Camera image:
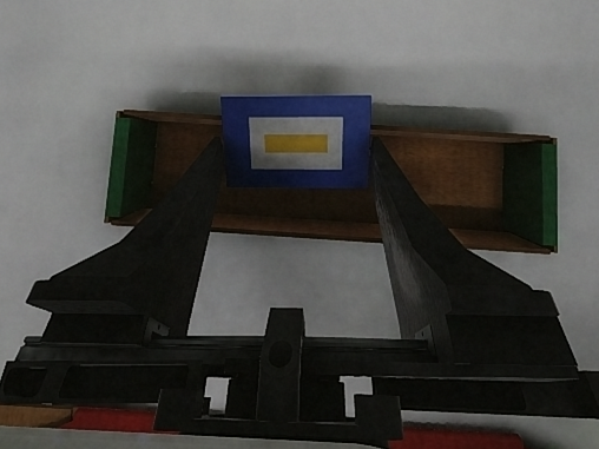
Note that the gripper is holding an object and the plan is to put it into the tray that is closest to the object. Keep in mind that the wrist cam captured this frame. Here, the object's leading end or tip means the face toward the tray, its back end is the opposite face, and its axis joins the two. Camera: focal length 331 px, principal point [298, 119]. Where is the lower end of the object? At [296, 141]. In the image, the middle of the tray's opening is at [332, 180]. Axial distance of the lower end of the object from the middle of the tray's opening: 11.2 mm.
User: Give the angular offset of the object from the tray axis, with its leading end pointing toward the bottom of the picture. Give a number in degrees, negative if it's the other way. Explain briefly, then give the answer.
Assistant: Leading end at [296, 141]
10 mm back along its center line: [295, 148]
If it were straight, that would be at [296, 141]
The difference has a component of 7.1 px toward the bottom of the picture
At about 2.2 px/mm, that's 7.1 / 2.2 = 3.2 mm
Its back end leans asin(3.2 / 10) = 19° that way, so its leading end points toward the top of the picture
Answer: -19

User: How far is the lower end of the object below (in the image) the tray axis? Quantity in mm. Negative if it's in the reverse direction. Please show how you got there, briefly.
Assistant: Leading end at [296, 141], tray at [332, 180]
Gap along the axis ≈ 11.2 mm
Pushed straight in, it lands at [296, 142]
Its miss has a component of 38.0 px toward the top of the picture
Scale that way ≈ 1.95 px/mm
Offset = 38.0 / 1.95 = 19.5 mm
Answer: -19.5

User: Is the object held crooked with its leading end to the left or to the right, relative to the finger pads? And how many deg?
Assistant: Hard to tell from this view: somewhere between 18° left and 27° right. I'd look again from closer, or from another side.

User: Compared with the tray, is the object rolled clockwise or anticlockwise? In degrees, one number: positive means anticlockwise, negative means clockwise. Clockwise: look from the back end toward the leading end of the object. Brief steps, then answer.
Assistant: Across its leading end, its midline runs from [224, 141] to [368, 141]
Matched to the tray, that would run from [224, 137] to [368, 146]
So it's rolled about 4° anticlockwise
Answer: 4

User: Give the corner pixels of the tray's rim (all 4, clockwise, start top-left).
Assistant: [130, 113], [542, 139], [542, 249], [119, 221]

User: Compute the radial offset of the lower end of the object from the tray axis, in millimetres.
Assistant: 26.7 mm
